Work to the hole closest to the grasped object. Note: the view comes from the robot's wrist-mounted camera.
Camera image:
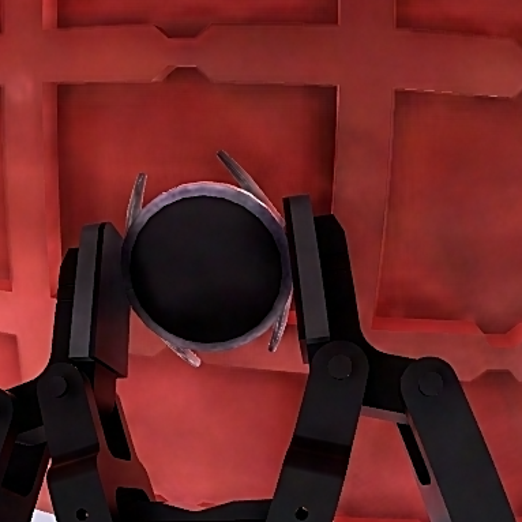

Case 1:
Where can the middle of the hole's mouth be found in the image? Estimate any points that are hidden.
(180, 201)
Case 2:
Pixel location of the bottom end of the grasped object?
(209, 262)
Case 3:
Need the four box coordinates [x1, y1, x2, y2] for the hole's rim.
[41, 67, 340, 339]
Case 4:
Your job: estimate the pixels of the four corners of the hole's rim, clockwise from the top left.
(41, 67), (340, 68), (321, 339), (50, 308)
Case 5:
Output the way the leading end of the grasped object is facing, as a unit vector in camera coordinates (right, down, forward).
[0.20, -0.14, 0.97]
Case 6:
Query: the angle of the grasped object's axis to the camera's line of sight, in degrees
16
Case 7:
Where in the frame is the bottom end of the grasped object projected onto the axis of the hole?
(168, 211)
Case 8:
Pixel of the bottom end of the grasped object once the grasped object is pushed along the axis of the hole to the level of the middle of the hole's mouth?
(218, 248)
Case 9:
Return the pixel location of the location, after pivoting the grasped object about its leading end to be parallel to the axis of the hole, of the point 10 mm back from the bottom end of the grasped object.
(202, 273)
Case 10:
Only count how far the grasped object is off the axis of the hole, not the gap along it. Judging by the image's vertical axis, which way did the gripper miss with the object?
Down
